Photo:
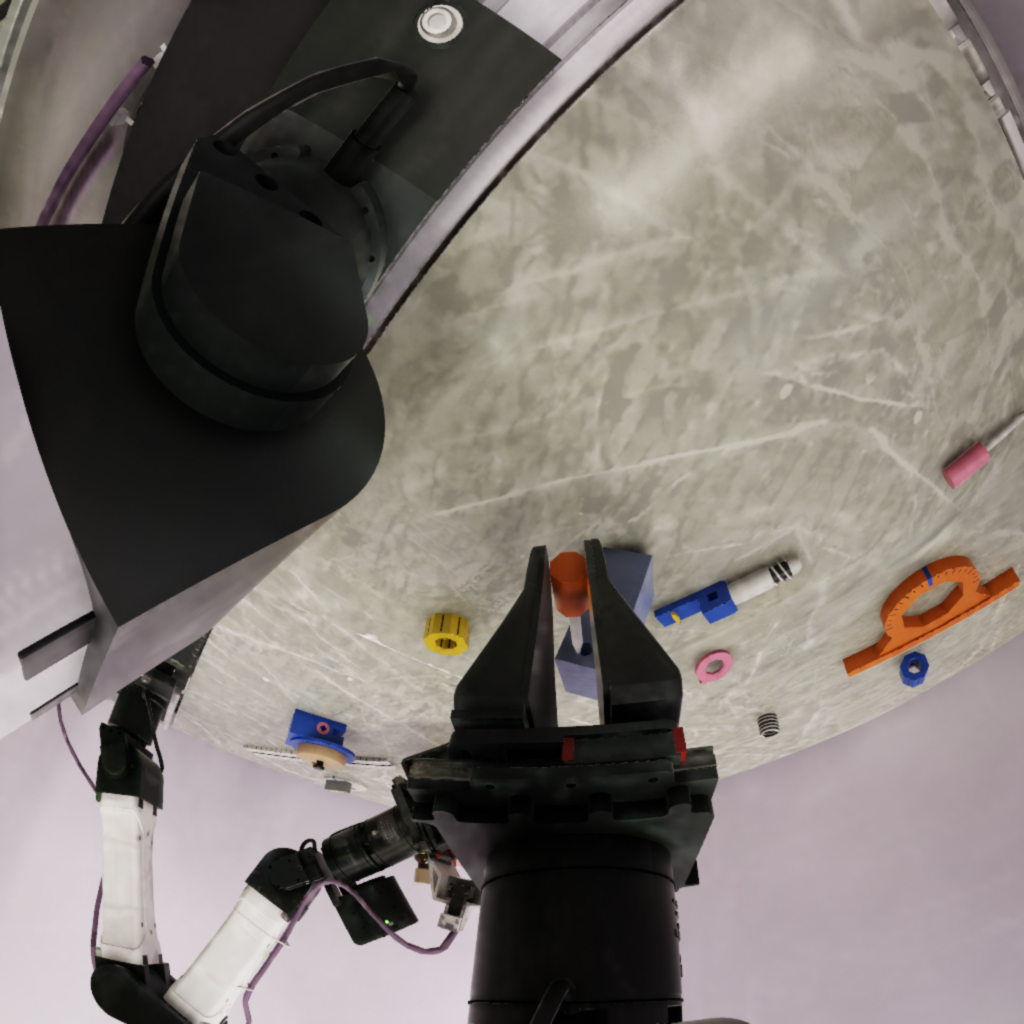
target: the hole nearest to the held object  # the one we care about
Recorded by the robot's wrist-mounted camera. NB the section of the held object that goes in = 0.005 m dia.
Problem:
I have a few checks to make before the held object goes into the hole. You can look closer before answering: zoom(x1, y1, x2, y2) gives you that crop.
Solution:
zoom(520, 600, 620, 700)
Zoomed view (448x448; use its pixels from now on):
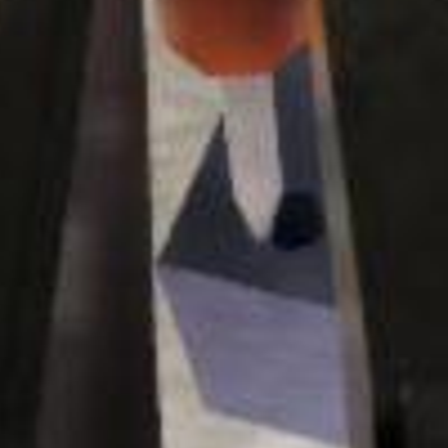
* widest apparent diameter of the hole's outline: 69 px
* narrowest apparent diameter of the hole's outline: 58 px
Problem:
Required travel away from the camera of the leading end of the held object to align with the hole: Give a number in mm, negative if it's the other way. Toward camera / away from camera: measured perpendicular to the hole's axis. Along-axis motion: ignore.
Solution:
2.5
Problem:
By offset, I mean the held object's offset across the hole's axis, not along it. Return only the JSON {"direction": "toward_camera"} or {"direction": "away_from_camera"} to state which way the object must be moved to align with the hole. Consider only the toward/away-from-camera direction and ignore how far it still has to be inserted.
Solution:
{"direction": "away_from_camera"}
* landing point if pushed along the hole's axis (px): (266,247)
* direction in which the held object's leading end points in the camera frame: [0.16, 0.65, 0.74]
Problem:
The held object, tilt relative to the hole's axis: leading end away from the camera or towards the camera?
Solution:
away
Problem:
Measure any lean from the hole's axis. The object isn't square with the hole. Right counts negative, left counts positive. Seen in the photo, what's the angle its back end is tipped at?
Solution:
-4°
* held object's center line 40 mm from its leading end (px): (242,55)
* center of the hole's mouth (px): (293,220)
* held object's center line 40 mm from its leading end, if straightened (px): (208,30)
